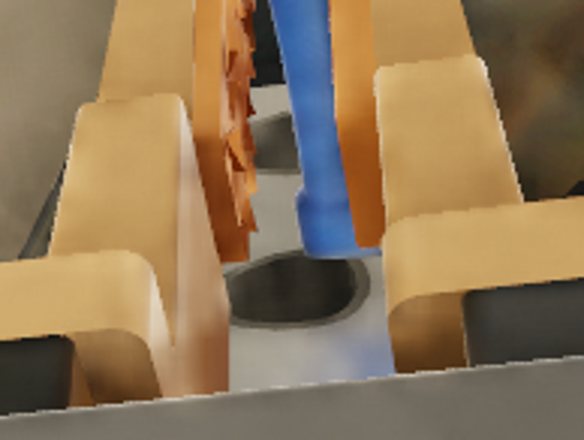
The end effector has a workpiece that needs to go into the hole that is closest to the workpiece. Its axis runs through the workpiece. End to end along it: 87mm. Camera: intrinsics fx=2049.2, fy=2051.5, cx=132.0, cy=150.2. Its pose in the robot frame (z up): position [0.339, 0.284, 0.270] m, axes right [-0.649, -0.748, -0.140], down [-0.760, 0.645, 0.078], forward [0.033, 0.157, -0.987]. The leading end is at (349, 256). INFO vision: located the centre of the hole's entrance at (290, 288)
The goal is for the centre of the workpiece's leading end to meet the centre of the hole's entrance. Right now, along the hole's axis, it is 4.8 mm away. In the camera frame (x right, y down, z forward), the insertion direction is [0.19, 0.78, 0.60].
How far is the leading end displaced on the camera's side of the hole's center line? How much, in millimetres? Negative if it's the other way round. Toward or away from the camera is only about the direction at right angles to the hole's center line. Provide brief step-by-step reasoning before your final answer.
Leading end at (349, 256), hole at (290, 288)
Gap along the axis ≈ 4.8 mm
Pushed straight in, it lands at (355, 294)
Its miss has a component of 17.3 px toward the camera
Scale that way ≈ 6.96 px/mm
Offset = 17.3 / 6.96 = 2.5 mm
Answer: 2.5
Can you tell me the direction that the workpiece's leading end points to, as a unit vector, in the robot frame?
[-0.66, 0.42, -0.63]
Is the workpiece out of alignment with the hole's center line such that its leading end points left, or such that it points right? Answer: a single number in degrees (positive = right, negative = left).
1
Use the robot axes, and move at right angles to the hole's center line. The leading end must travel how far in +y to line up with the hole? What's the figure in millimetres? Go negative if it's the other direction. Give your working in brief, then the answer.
Move right ≈ -6.0 mm, along [-0.50, -0.86, -0.07]
Move away from the camera ≈ 2.5 mm, along [0.51, -0.23, -0.83]
y: -6.0 × -0.86 + 2.5 × -0.23 = 4.6 mm
Answer: 4.6
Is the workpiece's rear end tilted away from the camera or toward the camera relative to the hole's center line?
toward
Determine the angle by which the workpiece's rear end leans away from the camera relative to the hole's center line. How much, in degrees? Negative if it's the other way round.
-5
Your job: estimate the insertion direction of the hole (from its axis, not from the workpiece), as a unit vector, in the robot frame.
[-0.70, 0.46, -0.56]
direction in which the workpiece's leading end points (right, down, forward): [0.20, 0.72, 0.66]
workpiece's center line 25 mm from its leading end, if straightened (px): (312, 39)
